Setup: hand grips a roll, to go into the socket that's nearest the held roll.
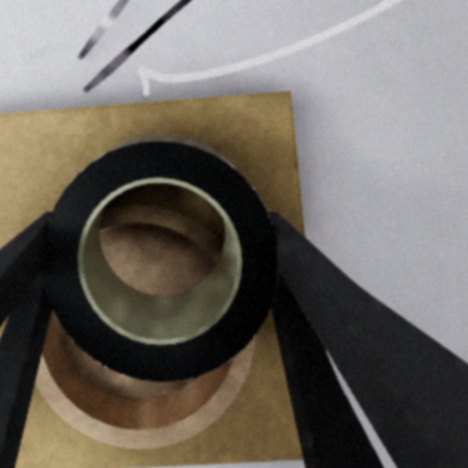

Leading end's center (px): (161, 231)
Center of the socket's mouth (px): (137, 324)
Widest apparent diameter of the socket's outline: 208 px
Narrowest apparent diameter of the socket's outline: 198 px
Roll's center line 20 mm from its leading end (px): (159, 259)
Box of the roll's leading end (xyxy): [66, 134, 259, 329]
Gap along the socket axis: 3 mm
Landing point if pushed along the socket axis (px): (162, 227)

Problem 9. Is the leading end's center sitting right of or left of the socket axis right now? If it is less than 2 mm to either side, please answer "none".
Right

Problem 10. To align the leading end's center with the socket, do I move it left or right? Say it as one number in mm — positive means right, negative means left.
-4

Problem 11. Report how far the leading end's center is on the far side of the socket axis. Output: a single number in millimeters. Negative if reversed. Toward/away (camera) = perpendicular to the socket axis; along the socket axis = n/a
-29

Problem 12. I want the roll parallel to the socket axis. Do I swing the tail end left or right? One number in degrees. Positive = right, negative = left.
0
